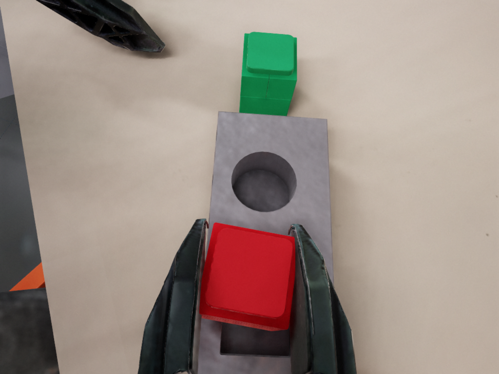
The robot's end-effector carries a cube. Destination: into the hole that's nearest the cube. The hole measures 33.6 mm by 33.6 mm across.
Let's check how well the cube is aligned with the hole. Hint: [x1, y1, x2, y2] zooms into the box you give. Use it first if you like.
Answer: [110, 144, 340, 374]
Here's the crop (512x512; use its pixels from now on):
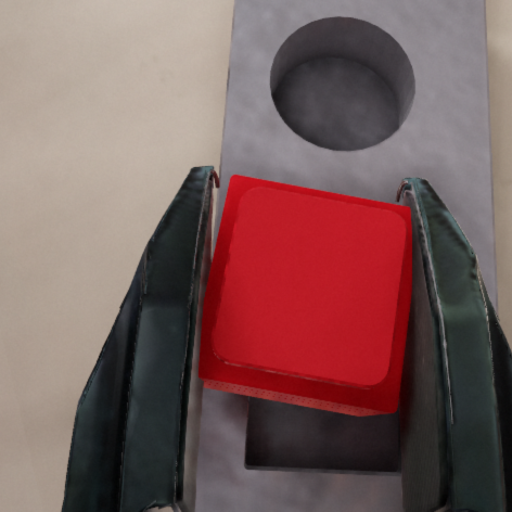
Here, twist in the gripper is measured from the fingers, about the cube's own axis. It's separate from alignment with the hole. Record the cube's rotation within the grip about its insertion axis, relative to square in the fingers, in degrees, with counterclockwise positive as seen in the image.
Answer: -8°
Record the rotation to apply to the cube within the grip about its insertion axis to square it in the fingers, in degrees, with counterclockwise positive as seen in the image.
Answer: +8°
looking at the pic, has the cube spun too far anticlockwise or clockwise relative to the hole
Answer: clockwise
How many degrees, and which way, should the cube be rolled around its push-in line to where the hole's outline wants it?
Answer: 7° counterclockwise.
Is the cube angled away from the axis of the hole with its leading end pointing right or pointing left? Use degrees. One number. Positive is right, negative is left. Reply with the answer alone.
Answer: -1
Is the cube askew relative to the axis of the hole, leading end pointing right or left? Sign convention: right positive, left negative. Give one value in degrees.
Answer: -1
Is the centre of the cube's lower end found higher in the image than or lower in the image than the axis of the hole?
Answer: Higher
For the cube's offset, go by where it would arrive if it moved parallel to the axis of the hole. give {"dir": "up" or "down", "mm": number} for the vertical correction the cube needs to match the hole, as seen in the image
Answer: {"dir": "down", "mm": 11.6}
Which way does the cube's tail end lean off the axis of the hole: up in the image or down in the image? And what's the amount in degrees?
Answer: 0°
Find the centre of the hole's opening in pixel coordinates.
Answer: (333, 381)
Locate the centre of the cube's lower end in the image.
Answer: (296, 317)
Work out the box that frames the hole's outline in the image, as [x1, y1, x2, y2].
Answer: [243, 291, 417, 477]
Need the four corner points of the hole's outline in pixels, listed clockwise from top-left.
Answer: (255, 291), (416, 300), (417, 477), (243, 469)
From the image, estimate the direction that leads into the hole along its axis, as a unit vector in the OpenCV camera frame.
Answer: [-0.06, 0.38, 0.92]
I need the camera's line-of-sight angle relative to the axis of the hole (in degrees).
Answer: 6°
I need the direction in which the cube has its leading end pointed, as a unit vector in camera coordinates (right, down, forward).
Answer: [-0.07, 0.37, 0.93]
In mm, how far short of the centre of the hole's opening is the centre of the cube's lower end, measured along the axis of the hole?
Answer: Hard to tell when looking along the axis: about 0 to 16 mm. A look from the side would help.
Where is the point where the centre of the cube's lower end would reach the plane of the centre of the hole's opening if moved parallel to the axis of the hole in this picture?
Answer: (294, 321)
